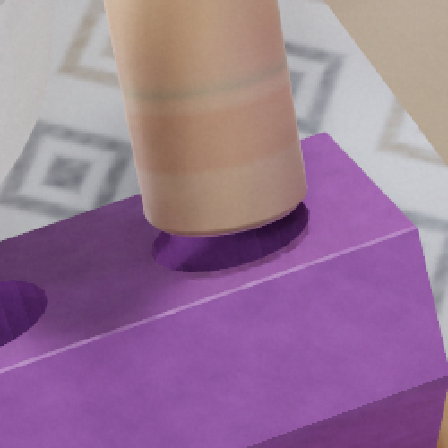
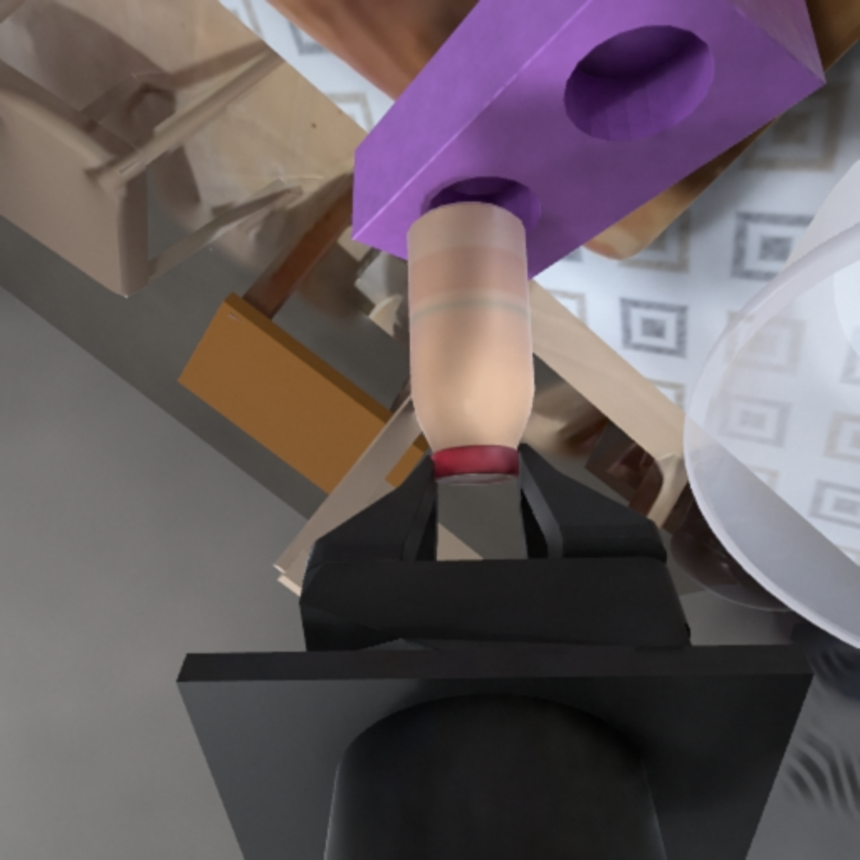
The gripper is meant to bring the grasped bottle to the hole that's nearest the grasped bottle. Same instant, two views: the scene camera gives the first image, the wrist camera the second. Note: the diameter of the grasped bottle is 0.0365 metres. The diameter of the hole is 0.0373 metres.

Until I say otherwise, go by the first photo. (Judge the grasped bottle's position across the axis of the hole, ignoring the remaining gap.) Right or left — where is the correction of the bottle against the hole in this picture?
Left

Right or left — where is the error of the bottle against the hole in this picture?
Right

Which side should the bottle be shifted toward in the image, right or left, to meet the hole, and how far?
Left, 0.8 mm

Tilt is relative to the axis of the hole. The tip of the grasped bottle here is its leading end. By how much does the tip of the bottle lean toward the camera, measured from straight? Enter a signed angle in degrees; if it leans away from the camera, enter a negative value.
7°

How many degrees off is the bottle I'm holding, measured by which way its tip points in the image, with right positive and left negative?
-5°

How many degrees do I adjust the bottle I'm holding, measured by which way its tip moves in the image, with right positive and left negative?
5°

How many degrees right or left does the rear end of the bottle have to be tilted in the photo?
5° left.

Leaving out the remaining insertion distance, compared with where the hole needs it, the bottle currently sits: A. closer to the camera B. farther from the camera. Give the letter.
A
